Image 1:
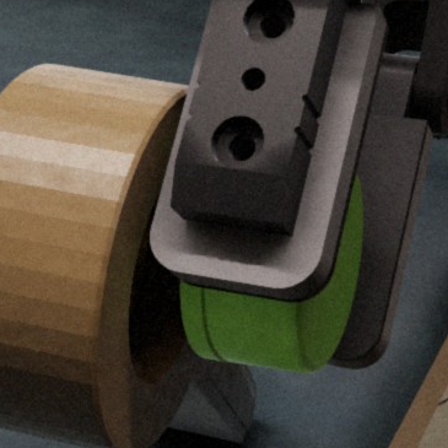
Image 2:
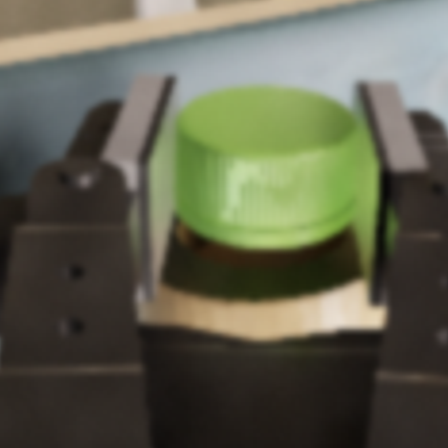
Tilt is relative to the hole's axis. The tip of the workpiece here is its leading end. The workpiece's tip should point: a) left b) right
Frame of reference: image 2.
b

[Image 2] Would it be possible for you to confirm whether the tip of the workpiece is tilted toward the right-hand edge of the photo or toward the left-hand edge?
It is tilted toward the left-hand edge.

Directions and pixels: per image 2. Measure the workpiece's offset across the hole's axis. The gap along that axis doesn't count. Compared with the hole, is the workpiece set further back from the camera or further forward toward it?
Further forward

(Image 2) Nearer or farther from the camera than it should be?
nearer

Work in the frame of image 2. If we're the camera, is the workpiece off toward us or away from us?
toward us
